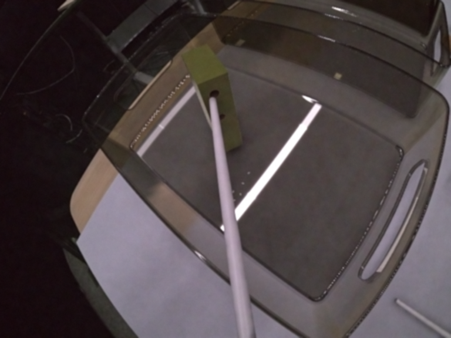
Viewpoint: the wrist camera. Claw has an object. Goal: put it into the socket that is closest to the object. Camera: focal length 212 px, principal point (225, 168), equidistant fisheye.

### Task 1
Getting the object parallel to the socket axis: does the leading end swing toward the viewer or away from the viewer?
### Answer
toward
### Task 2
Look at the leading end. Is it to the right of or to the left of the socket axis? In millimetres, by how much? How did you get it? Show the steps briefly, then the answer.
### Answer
Leading end at (212, 99), socket at (214, 94)
Gap along the axis ≈ 1.5 mm
Pushed straight in, it lands at (211, 97)
Its miss has a component of 4.1 px to the left
Scale that way ≈ 1.61 px/mm
Offset = 4.1 / 1.61 = 2.5 mm
=> 2.5 mm left
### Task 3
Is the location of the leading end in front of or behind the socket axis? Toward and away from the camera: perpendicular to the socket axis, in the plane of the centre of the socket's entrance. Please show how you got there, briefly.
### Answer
Leading end at (212, 99), socket at (214, 94)
Gap along the axis ≈ 1.5 mm
Pushed straight in, it lands at (211, 97)
Its miss has a component of 1.8 px away from the viewer
Scale that way ≈ 1.12 px/mm
Offset = 1.8 / 1.12 = 1.6 mm
=> behind
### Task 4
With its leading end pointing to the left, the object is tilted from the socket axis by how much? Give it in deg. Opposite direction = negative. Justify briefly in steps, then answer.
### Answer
Leading end at (212, 99)
50 mm back along its center line: (221, 165)
If it were straight, that would be at (247, 164)
The difference has a component of 22.3 px to the left
At about 2.09 px/mm, that's 22.3 / 2.09 = 10.7 mm
Its rear end leans asin(10.7 / 50) = 12° that way, so its leading end points to the right
=> -12
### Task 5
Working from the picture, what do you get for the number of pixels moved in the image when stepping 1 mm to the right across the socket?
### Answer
1.6
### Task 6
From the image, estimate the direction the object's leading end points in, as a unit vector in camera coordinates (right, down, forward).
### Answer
[-0.13, -0.83, 0.55]
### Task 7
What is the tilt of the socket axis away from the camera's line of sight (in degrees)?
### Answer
45
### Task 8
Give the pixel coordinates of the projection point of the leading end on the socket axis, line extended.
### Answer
(215, 95)
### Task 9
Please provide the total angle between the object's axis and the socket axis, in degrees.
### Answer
16
